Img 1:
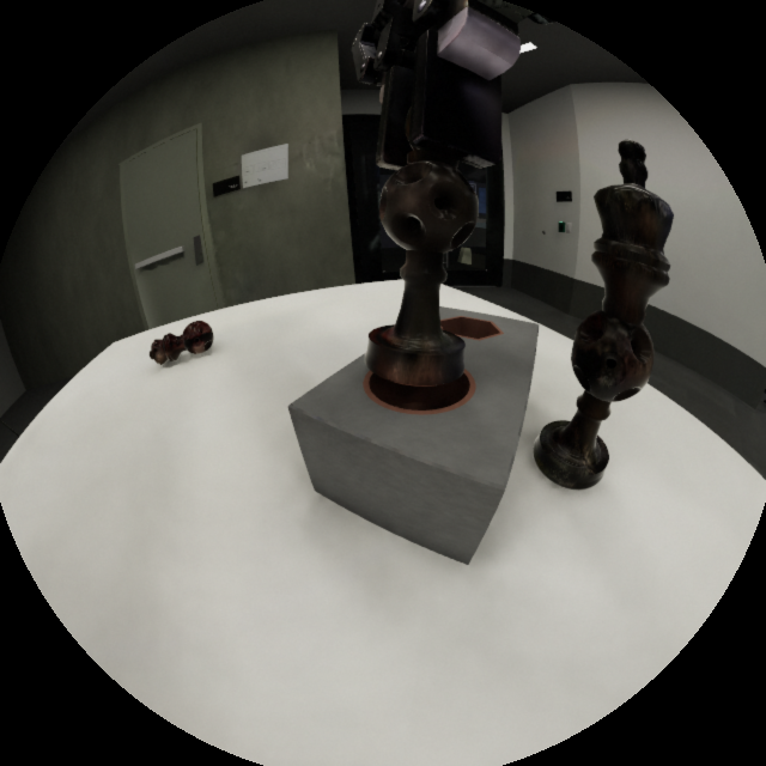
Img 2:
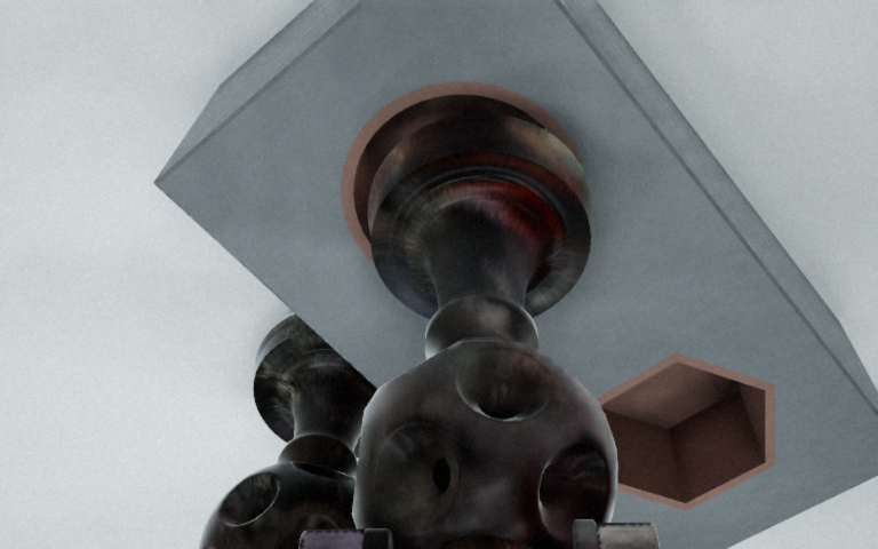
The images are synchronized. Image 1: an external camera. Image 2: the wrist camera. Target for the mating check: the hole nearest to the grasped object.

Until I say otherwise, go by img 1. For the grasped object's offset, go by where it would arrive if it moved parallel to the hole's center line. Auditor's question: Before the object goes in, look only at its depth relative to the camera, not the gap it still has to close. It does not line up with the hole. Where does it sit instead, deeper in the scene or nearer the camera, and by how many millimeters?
Deeper in the scene, 1.9 mm
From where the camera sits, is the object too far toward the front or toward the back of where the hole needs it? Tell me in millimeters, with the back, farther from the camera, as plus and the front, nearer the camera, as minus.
+1.9 mm
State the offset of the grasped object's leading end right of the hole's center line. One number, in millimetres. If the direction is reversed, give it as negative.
-1.7
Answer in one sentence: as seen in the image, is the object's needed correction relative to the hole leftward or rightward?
Its needed correction is rightward.
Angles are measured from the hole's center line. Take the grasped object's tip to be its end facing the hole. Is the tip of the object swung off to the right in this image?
No.
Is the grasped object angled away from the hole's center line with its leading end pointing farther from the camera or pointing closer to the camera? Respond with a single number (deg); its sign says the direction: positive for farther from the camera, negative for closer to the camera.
-4
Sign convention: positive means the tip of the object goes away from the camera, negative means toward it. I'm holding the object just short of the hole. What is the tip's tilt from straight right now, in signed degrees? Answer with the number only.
-4
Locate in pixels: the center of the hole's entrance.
(419, 380)
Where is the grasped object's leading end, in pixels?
(414, 364)
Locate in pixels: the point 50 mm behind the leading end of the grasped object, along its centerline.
(428, 194)
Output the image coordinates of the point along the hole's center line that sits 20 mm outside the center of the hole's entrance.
(420, 317)
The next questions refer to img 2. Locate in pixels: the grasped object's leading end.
(479, 208)
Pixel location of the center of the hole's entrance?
(462, 198)
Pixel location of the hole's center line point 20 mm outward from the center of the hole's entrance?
(458, 273)
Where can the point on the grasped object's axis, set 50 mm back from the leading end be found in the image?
(488, 503)
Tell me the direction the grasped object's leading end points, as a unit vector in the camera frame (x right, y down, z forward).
[0.02, -0.62, 0.79]
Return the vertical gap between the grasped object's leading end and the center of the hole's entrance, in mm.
4.2 mm
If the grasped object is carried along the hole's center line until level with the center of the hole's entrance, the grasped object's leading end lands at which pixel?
(479, 194)
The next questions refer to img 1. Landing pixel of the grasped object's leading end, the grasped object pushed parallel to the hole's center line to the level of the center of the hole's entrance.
(414, 377)
